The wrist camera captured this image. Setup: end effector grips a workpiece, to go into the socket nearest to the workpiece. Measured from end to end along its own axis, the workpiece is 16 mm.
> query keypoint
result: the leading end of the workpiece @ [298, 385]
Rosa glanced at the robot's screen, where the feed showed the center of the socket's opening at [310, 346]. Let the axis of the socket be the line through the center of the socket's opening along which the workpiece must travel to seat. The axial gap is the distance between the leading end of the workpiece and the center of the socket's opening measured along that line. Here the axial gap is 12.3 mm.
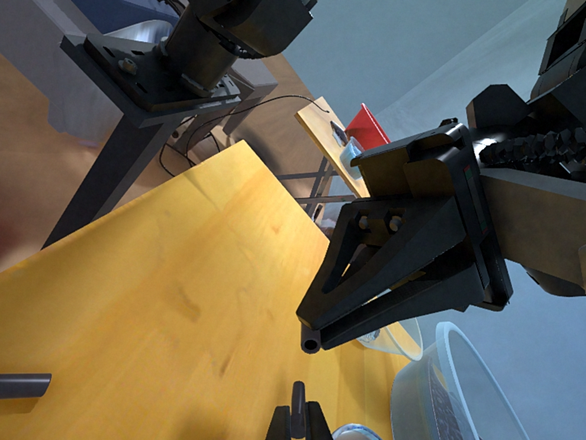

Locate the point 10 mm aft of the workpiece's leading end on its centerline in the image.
[298, 412]
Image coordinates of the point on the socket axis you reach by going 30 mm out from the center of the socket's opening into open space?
[312, 423]
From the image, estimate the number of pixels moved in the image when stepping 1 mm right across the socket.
2.4
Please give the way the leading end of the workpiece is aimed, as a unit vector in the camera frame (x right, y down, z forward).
[0.05, -0.31, 0.95]
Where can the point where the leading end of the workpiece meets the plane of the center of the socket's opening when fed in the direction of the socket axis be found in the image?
[299, 358]
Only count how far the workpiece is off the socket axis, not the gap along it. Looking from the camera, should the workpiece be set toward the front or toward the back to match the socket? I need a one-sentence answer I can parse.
It should be set toward the front.
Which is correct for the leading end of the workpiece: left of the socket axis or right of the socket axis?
left
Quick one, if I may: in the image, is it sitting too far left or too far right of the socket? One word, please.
left
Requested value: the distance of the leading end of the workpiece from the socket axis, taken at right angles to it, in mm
8.1
